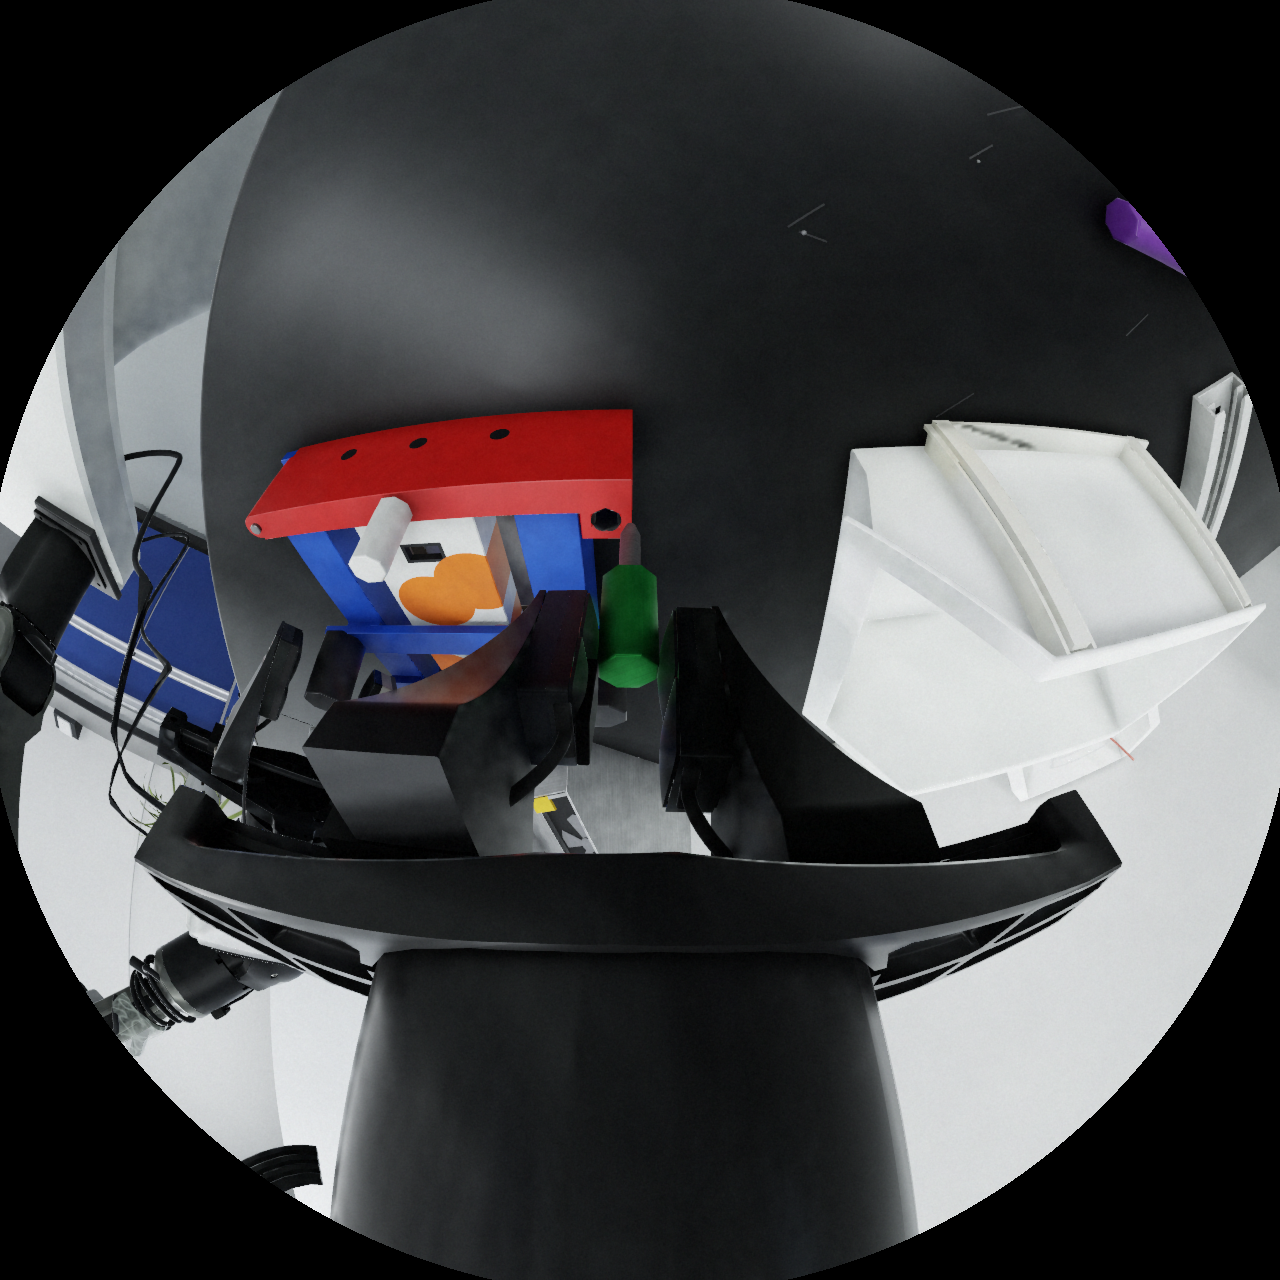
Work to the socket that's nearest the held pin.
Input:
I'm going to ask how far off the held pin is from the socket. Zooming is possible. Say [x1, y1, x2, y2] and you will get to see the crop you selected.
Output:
[560, 490, 680, 610]
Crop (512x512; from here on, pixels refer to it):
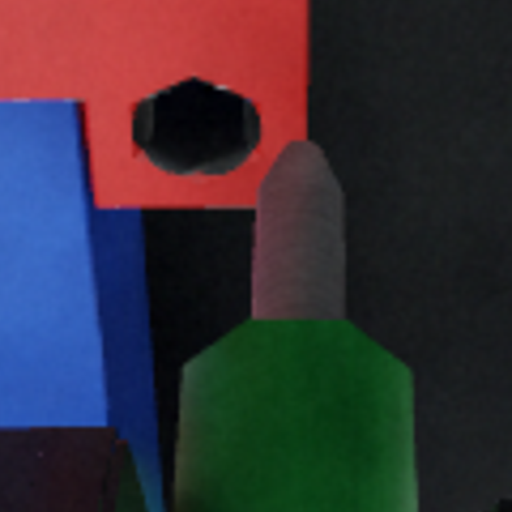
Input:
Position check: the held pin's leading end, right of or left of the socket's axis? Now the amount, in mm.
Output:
Right, 7.6 mm
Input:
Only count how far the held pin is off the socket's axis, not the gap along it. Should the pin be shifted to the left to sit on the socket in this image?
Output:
Yes
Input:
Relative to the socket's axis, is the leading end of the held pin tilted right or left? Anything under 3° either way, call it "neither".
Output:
neither
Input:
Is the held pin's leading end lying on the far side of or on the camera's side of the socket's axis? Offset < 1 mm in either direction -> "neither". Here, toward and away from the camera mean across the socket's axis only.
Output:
neither
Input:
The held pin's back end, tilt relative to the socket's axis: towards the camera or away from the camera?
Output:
Towards
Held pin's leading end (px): [300, 153]
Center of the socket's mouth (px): [195, 131]
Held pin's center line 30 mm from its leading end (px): [295, 462]
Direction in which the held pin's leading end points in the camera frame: [0.00, -0.80, 0.60]
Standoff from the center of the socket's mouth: 2.6 mm
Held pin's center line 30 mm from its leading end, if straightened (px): [298, 487]
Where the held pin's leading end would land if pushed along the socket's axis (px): [300, 128]
